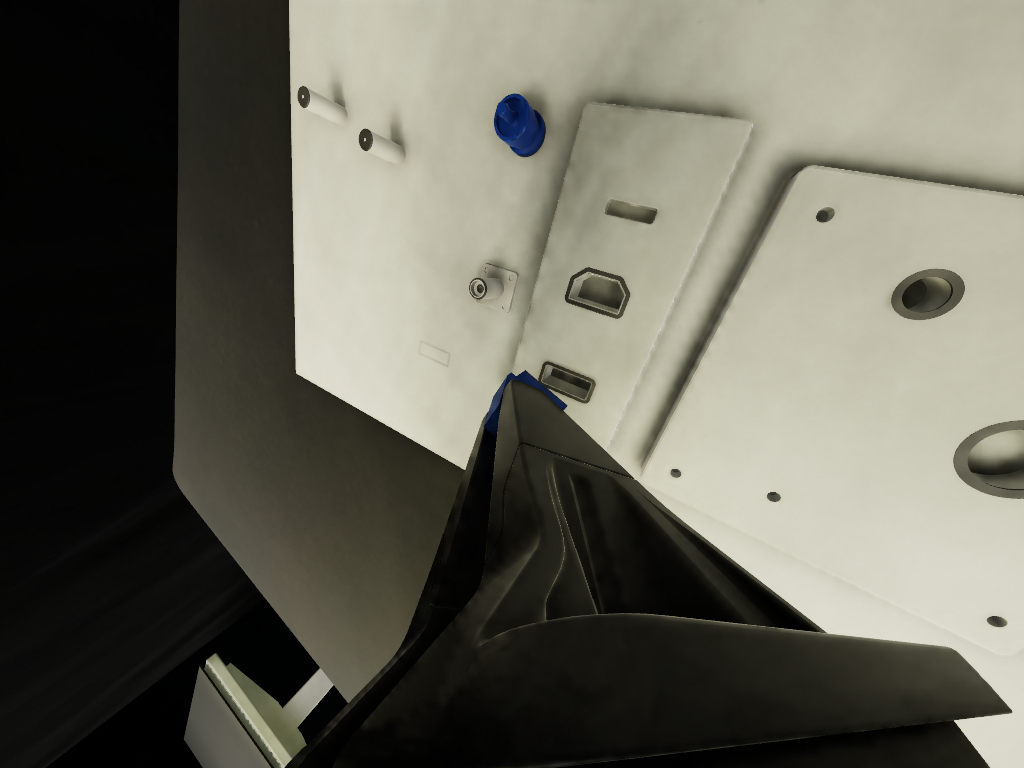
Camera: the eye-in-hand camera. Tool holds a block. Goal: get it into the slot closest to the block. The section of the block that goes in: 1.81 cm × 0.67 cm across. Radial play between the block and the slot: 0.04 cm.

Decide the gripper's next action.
Swing the block's rear end 3 degrees toward the top of the picture, pivoting on its leading end. Twist it 18 degrees counterclockwise, as seen from its rear end. Move the block 3 mm toward the bottom of the picture. Then push it straight in.
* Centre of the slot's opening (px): (565, 382)
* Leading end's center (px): (540, 394)
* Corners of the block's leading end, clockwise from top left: (525, 369), (567, 405), (556, 419), (515, 384)
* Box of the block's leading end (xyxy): [515, 369, 567, 419]
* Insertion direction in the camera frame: [0.43, -0.26, 0.86]
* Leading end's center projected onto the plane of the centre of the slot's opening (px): (565, 374)
